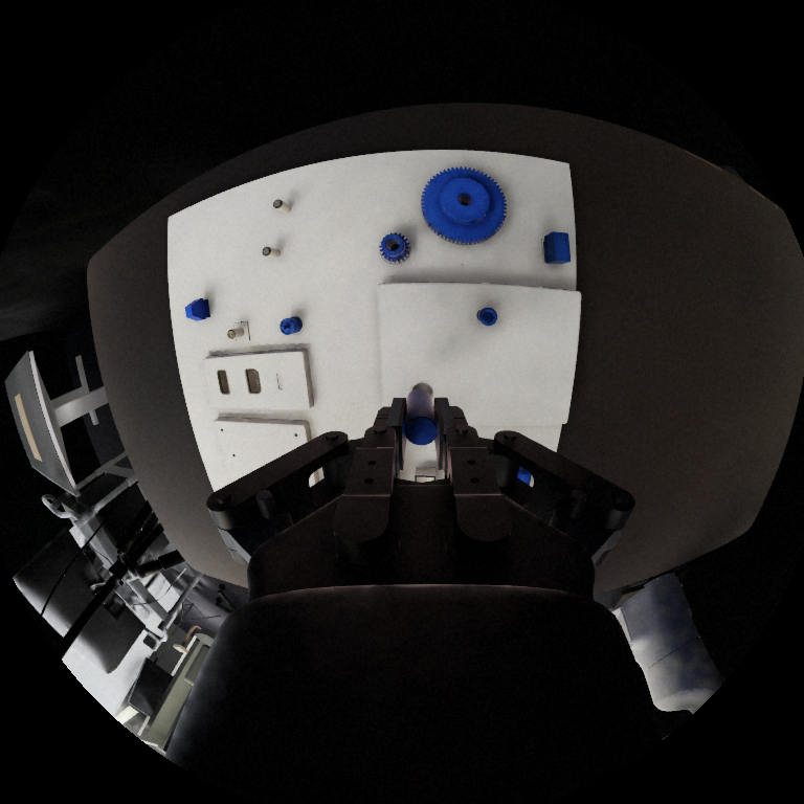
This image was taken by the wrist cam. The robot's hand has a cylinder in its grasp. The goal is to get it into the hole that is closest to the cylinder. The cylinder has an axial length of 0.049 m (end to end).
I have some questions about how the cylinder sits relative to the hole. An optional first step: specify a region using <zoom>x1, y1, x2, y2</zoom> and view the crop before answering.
<zoom>370, 340, 490, 460</zoom>
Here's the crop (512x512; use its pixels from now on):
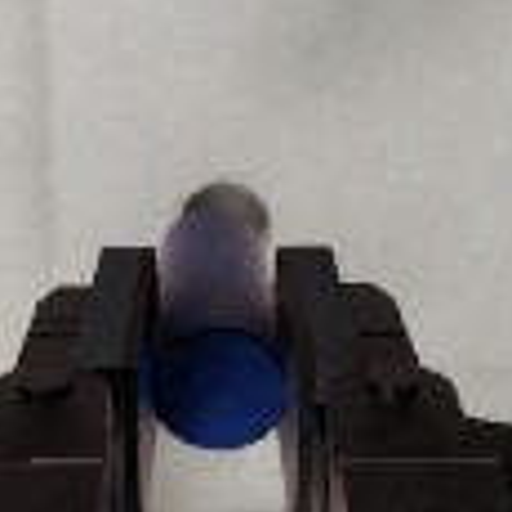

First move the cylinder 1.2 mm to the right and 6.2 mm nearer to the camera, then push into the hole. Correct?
No. That move goes the wrong way. Swing the cylinder's tail end 4 degrees to the left and 2 degrees further from the camera, pivoting on its leading end. Move the cylinder 1.2 mm to the right and 6.2 mm further from the camera. Then guide it straight in.
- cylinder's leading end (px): (212, 257)
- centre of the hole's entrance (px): (224, 228)
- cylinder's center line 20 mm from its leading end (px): (215, 302)
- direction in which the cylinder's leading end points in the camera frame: [0.04, -0.31, 0.95]
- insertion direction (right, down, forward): [0.11, -0.34, 0.93]
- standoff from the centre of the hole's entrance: 32.6 mm
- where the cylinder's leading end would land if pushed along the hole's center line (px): (223, 194)
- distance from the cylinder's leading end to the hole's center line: 6.3 mm
